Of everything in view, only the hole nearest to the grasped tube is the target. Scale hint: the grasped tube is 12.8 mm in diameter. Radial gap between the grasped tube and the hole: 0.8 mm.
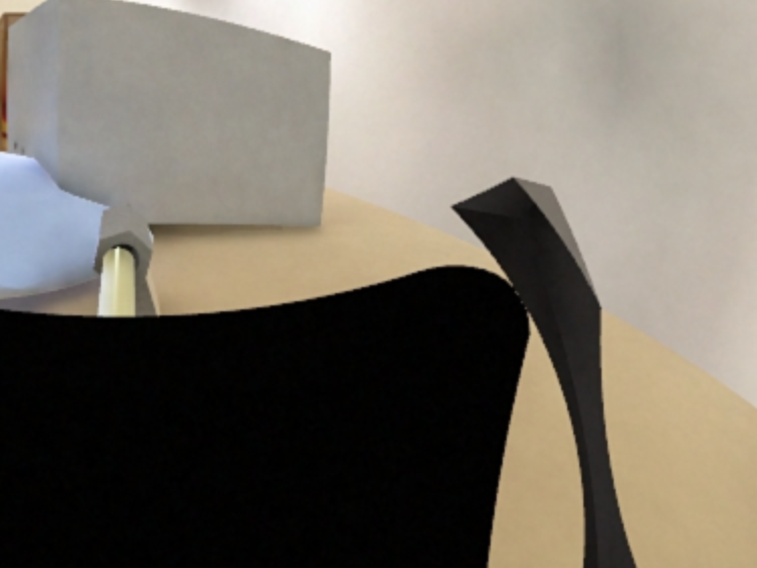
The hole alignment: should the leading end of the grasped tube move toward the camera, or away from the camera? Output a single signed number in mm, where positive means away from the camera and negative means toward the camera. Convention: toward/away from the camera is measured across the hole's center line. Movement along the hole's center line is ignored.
0

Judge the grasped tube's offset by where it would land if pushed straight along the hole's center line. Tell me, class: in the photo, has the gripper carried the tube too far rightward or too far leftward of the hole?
It has carried it too far leftward.

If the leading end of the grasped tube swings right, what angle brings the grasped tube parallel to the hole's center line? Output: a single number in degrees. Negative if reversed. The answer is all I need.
-1

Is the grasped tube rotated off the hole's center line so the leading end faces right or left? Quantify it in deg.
Right, 1°

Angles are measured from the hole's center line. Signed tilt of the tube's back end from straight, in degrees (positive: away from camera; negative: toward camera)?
+9°
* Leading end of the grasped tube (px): [118, 262]
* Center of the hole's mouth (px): [122, 260]
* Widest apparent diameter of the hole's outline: 34 px
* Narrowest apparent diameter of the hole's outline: 32 px
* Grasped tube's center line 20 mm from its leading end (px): [117, 286]

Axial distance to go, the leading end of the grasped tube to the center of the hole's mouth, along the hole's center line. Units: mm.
Can't tell exactly at this size: roughly 0 to 20 mm. A closer look would help.
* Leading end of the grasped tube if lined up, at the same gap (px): [122, 261]
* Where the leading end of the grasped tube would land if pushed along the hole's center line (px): [118, 260]
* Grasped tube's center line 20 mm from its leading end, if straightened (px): [118, 279]
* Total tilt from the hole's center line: 9°
